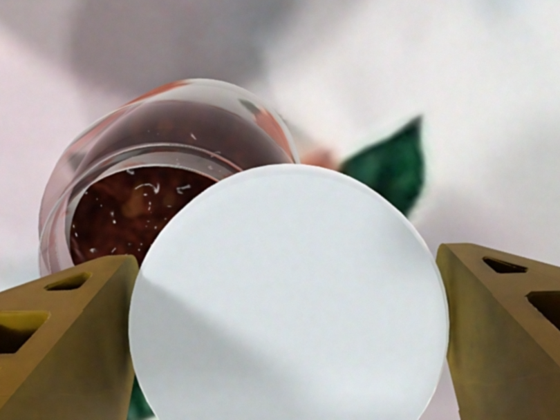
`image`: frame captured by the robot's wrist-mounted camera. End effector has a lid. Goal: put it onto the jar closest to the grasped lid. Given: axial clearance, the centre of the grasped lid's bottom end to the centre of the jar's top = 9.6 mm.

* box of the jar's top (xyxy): [35, 156, 284, 377]
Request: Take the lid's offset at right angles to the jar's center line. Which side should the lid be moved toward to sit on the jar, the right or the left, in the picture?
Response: left
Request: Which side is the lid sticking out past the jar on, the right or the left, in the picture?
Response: right
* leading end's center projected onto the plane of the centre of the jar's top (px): (287, 283)
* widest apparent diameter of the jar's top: 250 px
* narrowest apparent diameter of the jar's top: 220 px
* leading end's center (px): (289, 309)
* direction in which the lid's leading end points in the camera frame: [-0.02, -0.03, 1.00]
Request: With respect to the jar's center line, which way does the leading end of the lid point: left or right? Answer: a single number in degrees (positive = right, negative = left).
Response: 3.8
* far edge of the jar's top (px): (146, 377)
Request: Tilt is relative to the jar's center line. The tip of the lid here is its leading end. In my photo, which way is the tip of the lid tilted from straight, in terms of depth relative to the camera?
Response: Away from the camera
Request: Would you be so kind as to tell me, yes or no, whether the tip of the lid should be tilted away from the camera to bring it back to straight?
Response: No
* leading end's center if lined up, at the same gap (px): (150, 299)
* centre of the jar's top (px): (161, 274)
